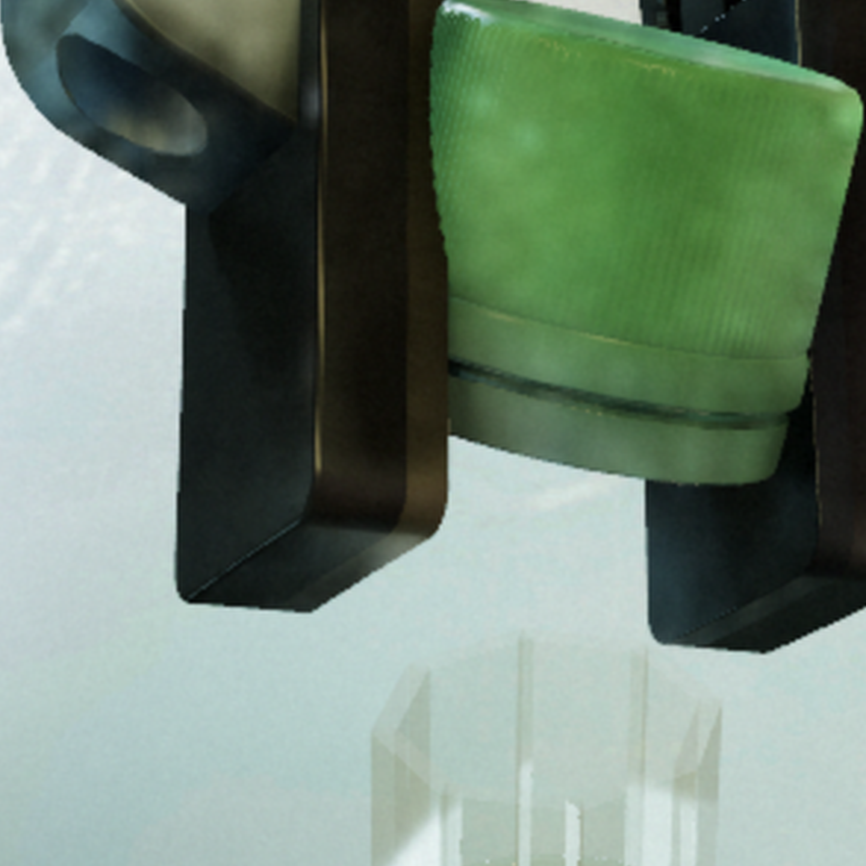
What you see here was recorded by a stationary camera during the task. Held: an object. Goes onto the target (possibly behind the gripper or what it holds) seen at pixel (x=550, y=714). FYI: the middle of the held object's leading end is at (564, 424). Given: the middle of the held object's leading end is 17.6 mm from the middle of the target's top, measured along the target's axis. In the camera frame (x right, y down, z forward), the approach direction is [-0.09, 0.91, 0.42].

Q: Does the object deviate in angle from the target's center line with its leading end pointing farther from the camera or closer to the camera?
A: closer

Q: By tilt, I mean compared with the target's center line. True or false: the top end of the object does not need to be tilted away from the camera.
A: True

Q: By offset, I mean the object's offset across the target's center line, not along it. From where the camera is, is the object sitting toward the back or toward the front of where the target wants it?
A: back

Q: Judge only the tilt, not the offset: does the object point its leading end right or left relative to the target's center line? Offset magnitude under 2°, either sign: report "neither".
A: left

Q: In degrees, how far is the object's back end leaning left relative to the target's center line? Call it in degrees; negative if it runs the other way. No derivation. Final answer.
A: -12

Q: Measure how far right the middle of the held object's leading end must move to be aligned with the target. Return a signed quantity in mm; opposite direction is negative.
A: -0.6

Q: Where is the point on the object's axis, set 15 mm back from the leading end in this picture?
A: (623, 173)

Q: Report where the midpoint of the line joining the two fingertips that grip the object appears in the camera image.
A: (556, 595)

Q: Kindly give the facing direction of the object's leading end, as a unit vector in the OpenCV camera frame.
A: [-0.24, 0.96, 0.11]

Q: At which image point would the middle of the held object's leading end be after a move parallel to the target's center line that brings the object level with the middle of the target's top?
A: (560, 686)

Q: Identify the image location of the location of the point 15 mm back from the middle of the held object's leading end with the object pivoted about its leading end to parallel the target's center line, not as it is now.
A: (568, 184)

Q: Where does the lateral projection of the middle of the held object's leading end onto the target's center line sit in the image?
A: (554, 449)
